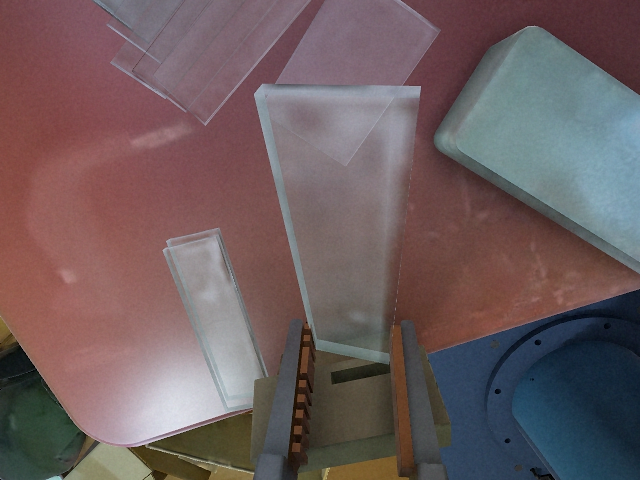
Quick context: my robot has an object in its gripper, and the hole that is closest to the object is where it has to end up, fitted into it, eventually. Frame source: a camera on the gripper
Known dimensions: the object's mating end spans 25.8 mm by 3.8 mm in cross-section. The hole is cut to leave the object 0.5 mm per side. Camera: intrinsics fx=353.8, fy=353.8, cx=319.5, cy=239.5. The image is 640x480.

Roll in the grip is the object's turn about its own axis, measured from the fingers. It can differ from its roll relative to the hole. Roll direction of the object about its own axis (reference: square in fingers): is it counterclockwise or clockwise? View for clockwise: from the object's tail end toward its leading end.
clockwise
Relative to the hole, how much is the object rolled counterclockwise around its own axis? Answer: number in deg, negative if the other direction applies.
-21
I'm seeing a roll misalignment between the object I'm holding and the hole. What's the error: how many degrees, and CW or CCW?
21° CW
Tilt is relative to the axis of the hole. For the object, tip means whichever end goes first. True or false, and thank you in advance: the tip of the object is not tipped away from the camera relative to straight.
False
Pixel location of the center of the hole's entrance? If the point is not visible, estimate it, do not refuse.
[366, 371]
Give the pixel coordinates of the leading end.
[351, 351]
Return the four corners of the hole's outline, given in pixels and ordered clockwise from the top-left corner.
[330, 372], [400, 357], [404, 370], [331, 384]
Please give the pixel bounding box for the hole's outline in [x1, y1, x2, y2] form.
[330, 357, 404, 384]
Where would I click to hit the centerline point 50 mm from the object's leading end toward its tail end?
[344, 257]
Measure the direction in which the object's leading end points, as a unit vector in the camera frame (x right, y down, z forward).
[0.10, 0.68, 0.73]
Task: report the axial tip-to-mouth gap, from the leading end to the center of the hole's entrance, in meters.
0.0152 m
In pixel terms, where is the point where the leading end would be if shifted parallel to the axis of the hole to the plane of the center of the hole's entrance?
[359, 372]
